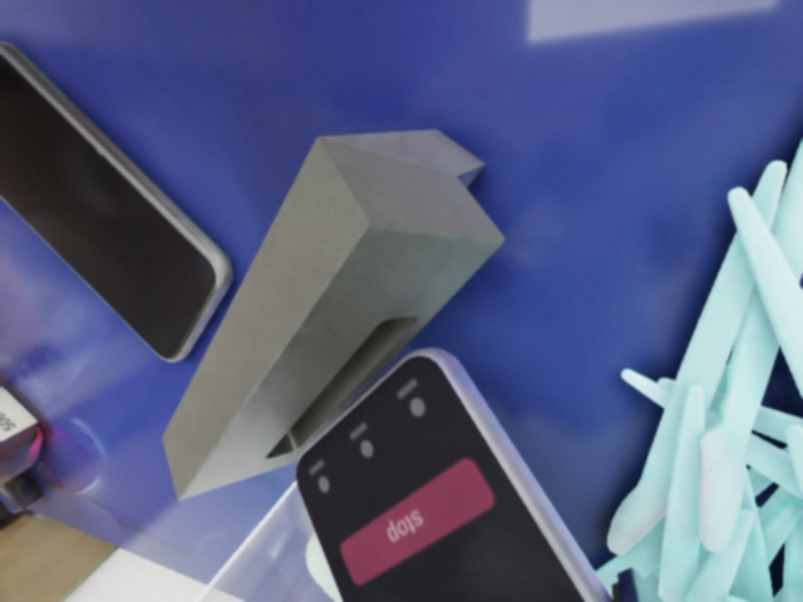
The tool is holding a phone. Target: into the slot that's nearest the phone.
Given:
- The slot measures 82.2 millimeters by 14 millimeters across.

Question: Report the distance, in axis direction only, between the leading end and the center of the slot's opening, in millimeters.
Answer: 3.5
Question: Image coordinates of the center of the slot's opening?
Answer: [331, 397]
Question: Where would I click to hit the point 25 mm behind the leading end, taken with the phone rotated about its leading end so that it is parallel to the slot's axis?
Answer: [391, 477]
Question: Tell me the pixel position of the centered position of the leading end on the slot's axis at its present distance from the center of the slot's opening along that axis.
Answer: [336, 407]
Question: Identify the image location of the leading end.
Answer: [357, 404]
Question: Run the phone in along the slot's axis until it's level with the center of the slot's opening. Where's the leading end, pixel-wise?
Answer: [352, 395]
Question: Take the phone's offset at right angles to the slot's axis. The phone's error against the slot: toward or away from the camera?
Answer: Away
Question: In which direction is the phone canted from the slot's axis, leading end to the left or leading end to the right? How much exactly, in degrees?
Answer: 1° left
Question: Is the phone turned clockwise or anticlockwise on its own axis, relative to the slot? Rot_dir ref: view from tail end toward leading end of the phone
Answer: Clockwise
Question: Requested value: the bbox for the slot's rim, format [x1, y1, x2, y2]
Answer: [263, 316, 420, 460]
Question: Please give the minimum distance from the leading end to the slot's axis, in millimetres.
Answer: 9.8
